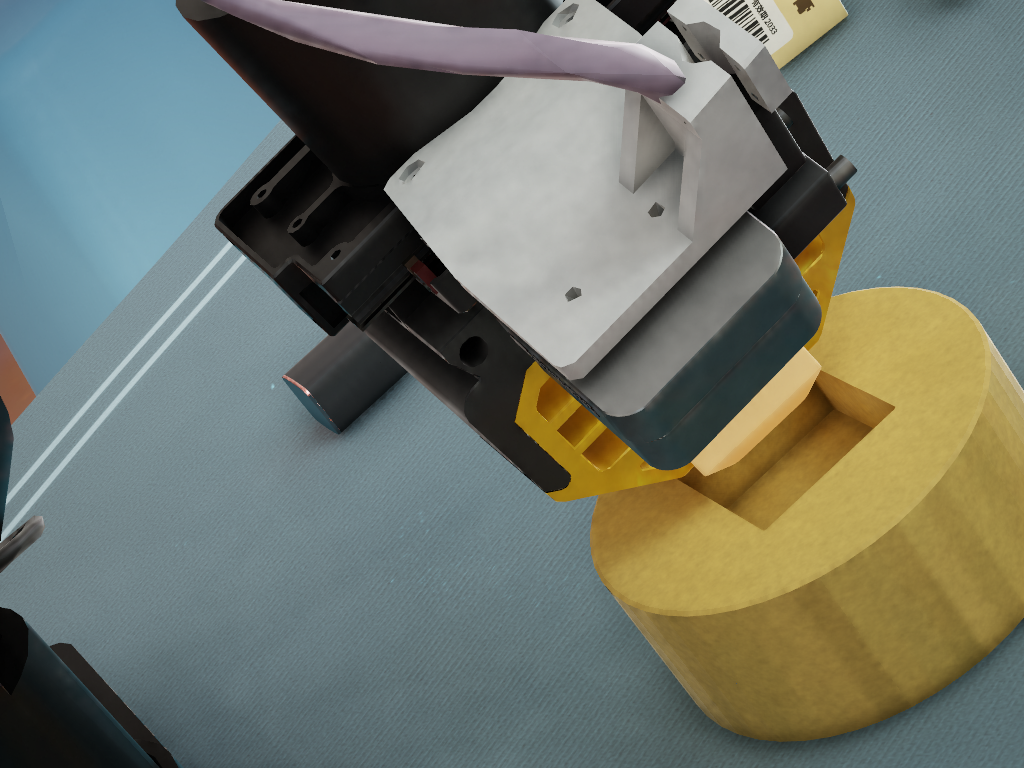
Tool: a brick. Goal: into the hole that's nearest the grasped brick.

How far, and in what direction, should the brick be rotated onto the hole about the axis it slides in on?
11 degrees counterclockwise
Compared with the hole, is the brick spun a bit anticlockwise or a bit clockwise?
clockwise
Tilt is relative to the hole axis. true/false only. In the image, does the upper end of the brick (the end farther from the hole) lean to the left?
true
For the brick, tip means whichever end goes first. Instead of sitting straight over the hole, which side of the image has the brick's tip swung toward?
Right
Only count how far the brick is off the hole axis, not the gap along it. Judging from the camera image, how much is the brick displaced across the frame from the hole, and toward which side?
1.4 mm toward the left
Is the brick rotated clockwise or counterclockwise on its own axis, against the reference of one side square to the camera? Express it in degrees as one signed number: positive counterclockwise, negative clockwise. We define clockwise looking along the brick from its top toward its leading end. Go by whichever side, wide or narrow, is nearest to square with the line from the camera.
0
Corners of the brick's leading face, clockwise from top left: (680, 428), (775, 339), (823, 386), (724, 479)
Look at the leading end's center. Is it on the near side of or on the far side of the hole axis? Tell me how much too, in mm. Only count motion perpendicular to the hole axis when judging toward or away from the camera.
10.0 mm to the far side
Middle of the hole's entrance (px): (783, 443)
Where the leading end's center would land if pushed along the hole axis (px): (763, 426)
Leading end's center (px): (750, 407)
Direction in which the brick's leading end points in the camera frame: [0.63, 0.63, 0.45]
